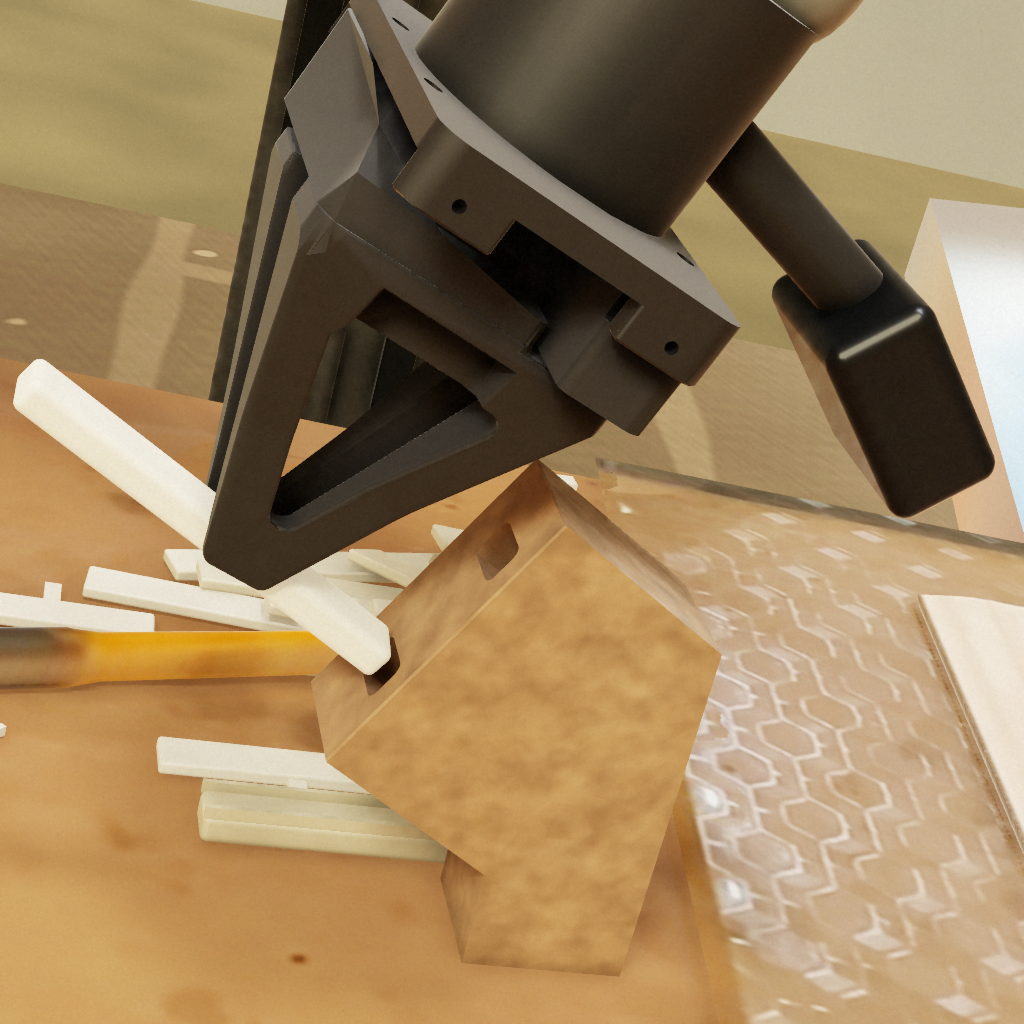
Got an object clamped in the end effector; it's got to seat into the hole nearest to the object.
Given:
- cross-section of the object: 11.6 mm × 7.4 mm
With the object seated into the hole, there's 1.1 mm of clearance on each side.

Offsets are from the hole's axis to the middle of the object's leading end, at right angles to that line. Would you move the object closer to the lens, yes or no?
Yes

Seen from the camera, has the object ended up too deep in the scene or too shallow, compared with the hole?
Too deep

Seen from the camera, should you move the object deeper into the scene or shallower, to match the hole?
Shallower

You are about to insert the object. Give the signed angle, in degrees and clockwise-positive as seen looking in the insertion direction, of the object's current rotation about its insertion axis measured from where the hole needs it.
+6°

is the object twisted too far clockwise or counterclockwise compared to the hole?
clockwise

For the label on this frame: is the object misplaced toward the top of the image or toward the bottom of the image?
Top

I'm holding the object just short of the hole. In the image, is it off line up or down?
up

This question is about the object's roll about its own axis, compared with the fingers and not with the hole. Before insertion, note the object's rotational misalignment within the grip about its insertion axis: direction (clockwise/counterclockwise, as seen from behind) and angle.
Clockwise, 7°

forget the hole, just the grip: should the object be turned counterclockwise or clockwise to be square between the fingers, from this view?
counterclockwise

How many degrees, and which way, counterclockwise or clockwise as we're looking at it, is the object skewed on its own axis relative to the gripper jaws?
7 degrees clockwise
